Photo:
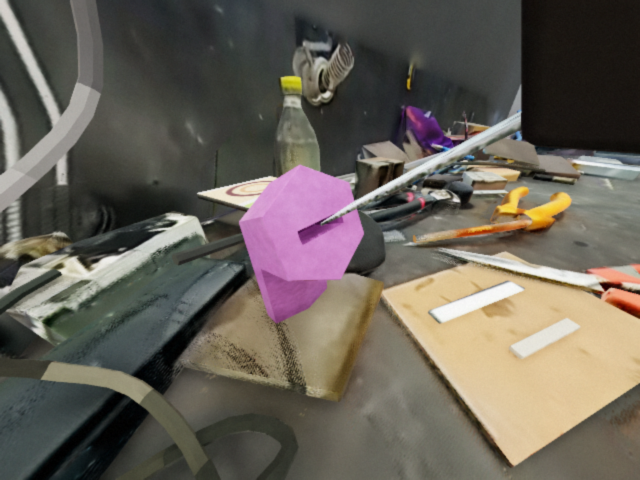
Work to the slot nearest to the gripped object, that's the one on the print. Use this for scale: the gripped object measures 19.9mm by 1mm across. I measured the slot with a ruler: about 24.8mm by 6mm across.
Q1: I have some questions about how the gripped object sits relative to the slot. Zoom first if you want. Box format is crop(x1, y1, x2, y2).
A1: crop(220, 0, 610, 390)
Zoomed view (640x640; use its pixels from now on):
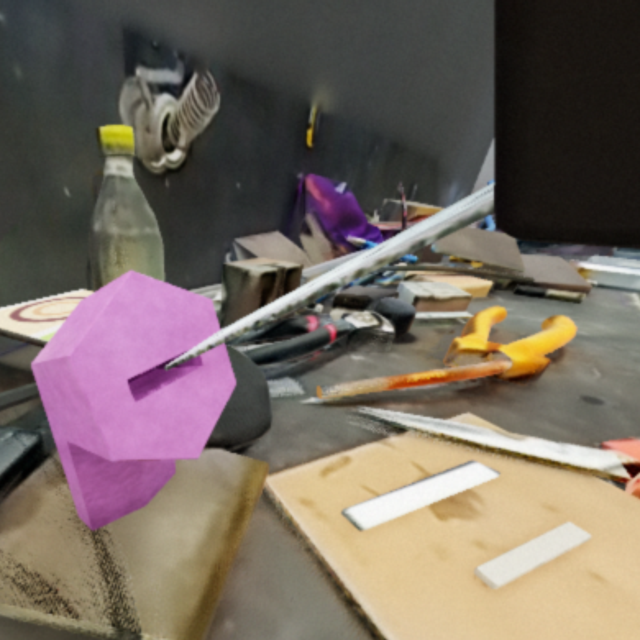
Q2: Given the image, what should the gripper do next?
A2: Swing the gripped object's back end 12° down in the image and 3° away from the camera, pivoting on its leading end. Twist it 6° clockwise, as seen from its back end. Move the gripped object 4.8 mm down in the image. Then slide it straight in.
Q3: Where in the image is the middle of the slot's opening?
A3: [168, 372]
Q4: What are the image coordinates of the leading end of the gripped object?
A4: [192, 350]
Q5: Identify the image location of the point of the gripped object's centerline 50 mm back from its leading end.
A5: [477, 203]
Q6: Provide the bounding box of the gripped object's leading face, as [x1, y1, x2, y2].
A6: [163, 332, 218, 371]
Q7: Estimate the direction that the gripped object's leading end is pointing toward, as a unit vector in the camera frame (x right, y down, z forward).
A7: [-0.50, 0.18, 0.85]
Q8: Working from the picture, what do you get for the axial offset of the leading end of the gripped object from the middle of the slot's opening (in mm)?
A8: 10.9 mm
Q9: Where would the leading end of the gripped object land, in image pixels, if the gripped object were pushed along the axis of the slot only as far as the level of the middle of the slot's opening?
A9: [166, 354]
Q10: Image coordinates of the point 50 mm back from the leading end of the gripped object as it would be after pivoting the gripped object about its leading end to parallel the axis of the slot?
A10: [499, 308]
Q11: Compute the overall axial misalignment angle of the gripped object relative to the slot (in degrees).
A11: 13°
